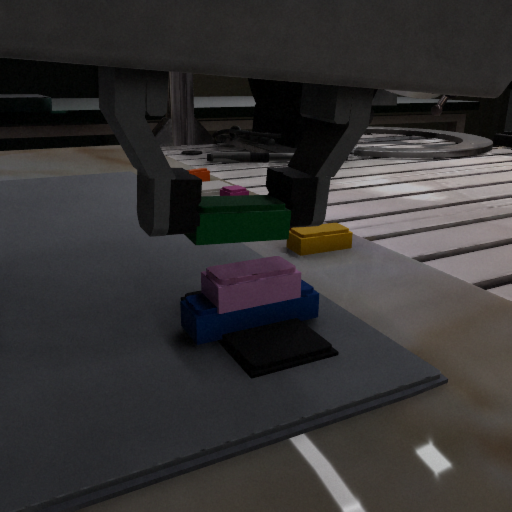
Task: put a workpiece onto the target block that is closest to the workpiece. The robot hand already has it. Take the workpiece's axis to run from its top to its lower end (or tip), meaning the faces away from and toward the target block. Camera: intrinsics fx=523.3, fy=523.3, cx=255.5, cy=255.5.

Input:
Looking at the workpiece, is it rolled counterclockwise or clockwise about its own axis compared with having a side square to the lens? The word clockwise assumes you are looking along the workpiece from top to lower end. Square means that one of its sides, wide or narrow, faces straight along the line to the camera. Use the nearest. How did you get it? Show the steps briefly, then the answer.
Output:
Across its lower end, its midline runs from (187, 237) to (277, 232)
Square to the camera, that would run from (185, 231) to (283, 238)
So it's rolled about 24° counterclockwise
=> counterclockwise
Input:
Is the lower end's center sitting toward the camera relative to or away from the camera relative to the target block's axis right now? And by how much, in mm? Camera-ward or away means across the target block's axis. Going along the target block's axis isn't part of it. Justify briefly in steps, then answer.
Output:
Lower end at (234, 234), target block at (251, 266)
Gap along the axis ≈ 14.2 mm
Pushed straight on, it lands at (234, 275)
Its miss has a component of 8.6 px toward the camera
Scale that way ≈ 1.04 px/mm
Offset = 8.6 / 1.04 = 8.3 mm
=> toward, 8.3 mm
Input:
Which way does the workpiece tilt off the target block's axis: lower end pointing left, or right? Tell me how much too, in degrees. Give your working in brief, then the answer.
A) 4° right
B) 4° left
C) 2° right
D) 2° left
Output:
Lower end at (234, 234)
10 mm back along its center line: (236, 205)
If it were straight, that would be at (234, 205)
The difference has a component of 2.1 px right
At about 3.12 px/mm, that's 2.1 / 3.12 = 0.7 mm
Its top leans asin(0.7 / 10) = 4° that way, so its lower end points left
=> B
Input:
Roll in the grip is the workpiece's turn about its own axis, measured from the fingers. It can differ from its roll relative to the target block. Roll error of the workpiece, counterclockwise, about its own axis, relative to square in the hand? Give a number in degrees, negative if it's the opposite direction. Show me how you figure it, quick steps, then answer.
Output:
Across its lower end, its midline runs from (187, 237) to (277, 232)
Square in the fingers, that would run from (188, 238) to (277, 232)
So it's rolled about 2° clockwise
=> -2
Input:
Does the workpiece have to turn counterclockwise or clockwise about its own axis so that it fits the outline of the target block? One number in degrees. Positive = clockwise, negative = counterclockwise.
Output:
-2
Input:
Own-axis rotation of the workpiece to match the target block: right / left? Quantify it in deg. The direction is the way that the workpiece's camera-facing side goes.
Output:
right, 2°
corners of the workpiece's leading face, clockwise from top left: (180, 230), (267, 225), (288, 239), (195, 245)
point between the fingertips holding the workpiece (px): (233, 229)
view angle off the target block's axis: 69°
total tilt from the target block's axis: 4°
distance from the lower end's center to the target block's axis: 10.0 mm
